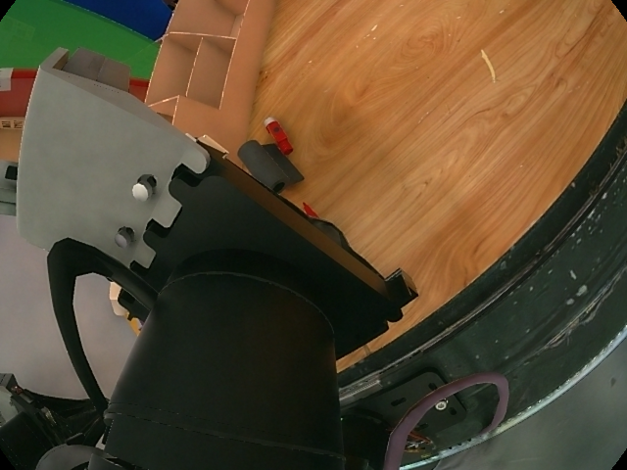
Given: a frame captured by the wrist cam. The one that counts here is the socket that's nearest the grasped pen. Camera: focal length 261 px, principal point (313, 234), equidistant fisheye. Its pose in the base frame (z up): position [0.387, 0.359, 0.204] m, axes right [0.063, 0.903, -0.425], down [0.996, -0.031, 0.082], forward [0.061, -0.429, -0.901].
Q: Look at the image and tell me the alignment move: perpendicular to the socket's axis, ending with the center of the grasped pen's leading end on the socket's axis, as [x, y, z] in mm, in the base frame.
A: [4.8, -6.2, 1.1]

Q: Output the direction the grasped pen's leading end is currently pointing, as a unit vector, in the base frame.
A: [-0.76, -0.59, -0.28]

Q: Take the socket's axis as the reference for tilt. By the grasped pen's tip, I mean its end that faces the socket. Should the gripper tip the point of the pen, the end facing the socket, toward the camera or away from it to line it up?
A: Toward the camera

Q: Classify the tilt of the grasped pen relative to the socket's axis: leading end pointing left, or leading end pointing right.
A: Right

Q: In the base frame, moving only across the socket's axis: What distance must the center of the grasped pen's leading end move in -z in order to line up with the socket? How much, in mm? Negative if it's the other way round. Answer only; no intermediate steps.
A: -1.1

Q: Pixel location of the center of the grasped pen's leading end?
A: (303, 202)

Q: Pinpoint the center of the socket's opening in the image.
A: (278, 187)

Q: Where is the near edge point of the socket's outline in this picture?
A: (276, 185)

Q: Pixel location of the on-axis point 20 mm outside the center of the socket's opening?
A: (293, 205)

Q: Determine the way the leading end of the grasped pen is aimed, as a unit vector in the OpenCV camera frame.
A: [-0.46, -0.76, 0.46]

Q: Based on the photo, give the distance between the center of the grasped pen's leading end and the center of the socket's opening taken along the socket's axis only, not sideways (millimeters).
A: 23.7

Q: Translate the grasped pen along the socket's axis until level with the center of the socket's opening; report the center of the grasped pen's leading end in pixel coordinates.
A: (285, 180)

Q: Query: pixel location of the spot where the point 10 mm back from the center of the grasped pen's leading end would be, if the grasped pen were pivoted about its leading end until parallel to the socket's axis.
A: (311, 211)
